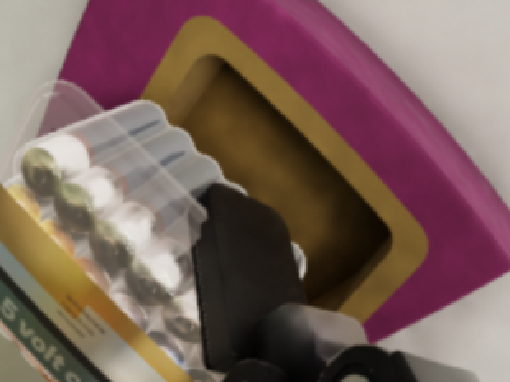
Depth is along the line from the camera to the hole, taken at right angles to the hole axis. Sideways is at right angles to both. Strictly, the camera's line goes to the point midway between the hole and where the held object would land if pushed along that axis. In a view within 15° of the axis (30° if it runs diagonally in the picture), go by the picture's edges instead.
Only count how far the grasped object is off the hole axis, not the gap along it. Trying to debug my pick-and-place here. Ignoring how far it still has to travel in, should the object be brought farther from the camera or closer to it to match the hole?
Closer

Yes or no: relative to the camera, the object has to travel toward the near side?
Yes

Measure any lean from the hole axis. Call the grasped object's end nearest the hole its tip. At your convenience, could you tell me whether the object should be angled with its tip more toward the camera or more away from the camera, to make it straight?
Toward

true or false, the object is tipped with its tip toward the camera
false

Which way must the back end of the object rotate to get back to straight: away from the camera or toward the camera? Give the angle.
Away from the camera, 11°
